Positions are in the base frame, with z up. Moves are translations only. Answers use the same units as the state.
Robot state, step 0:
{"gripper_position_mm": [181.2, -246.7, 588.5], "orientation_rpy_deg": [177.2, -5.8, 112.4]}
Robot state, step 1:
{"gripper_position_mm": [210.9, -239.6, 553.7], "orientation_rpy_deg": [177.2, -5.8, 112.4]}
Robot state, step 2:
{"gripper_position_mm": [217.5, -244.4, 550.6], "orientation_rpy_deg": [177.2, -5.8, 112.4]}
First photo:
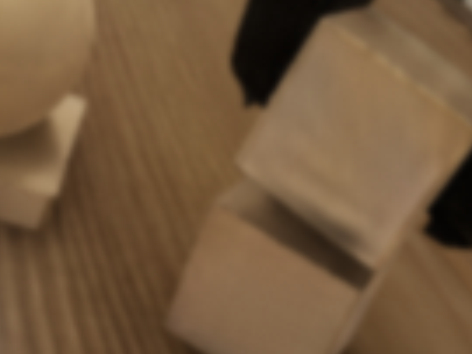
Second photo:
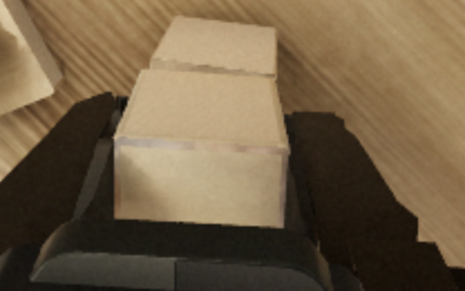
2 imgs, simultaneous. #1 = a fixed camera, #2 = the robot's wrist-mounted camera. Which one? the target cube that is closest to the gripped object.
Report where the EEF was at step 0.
[181.2, -246.7, 588.5]
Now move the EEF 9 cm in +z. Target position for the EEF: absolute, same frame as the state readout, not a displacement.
[217.5, -244.4, 640.6]
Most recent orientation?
[177.2, -5.8, 112.4]
